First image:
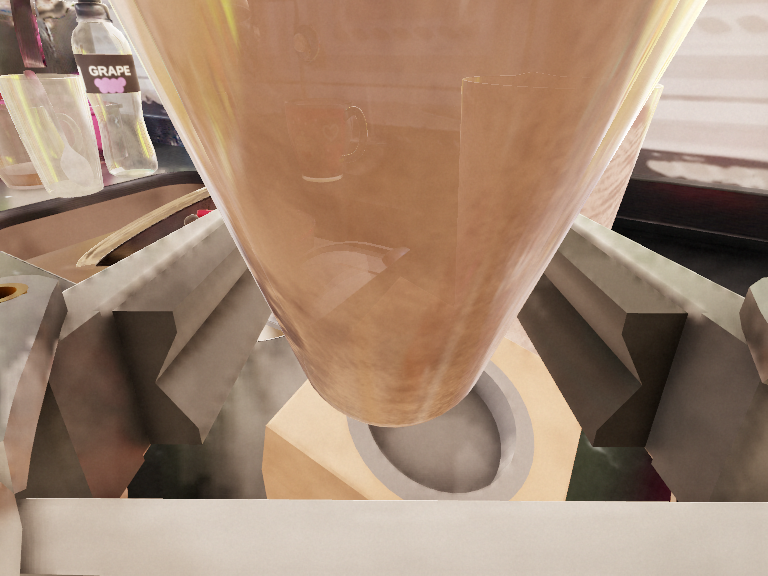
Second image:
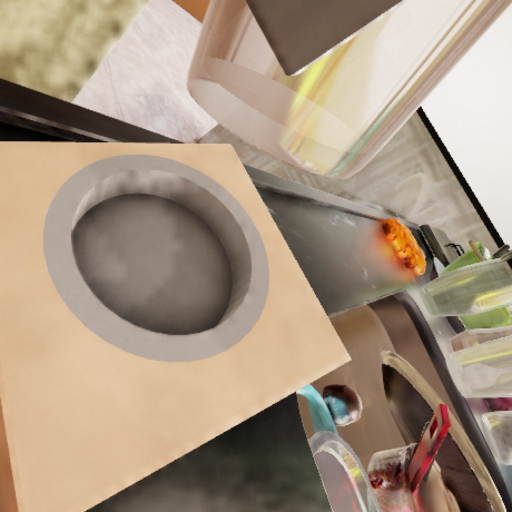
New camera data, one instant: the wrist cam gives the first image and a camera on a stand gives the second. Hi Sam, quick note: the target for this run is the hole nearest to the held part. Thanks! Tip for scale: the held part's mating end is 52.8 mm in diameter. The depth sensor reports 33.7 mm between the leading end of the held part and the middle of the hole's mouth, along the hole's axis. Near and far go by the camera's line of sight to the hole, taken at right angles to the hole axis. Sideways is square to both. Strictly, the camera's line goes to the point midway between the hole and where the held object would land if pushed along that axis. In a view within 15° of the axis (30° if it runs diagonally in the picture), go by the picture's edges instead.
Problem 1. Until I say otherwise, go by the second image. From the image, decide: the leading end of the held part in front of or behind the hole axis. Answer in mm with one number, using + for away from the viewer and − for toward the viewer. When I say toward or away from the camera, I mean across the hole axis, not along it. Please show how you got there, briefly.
The second image: leading end at (271, 126), hole at (170, 241)
The first image: leading end at (392, 340), hole at (441, 410)
Let g be the gap along the axis, d the offset away from the second image's camera, and s the offset to the right in the second image
s ≈ 4.2 mm
In the second image it looks 40.9 mm out along the axis: 0.61 g + 0.79 d - 0.03 s = 40.9
In the first image it looks 8.0 mm out along the axis: 0.58 g - 0.54 d + 0.6 s = 8.0
Solving: g = 33.6 mm, d = 26.0 mm
So: 26.0
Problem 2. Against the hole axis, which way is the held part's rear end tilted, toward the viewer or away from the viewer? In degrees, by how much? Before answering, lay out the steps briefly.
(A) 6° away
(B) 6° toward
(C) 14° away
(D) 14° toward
Leading end at (271, 126)
10 mm back along its center line: (291, 90)
If it were straight, that would be at (293, 95)
The difference has a component of 4.2 px away from the viewer
At about 1.7 px/mm, that's 4.2 / 1.7 = 2.5 mm
Its rear end leans asin(2.5 / 10) = 14° that way, so its leading end points toward the viewer
So: C
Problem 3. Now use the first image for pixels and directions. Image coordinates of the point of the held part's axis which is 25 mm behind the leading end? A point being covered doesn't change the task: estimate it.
(393, 288)
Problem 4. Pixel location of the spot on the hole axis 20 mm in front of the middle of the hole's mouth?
(462, 379)
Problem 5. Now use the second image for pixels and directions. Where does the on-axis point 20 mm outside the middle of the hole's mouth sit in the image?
(198, 201)
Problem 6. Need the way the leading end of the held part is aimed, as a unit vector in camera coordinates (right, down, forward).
[-0.40, 0.73, 0.55]
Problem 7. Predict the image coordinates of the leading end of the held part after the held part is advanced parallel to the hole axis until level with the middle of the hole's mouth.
(216, 200)
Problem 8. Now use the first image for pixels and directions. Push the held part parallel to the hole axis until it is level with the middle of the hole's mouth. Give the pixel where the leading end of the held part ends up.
(367, 400)
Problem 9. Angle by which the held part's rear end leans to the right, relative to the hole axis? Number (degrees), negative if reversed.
-8
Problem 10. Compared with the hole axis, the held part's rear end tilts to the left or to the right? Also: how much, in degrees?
8° left
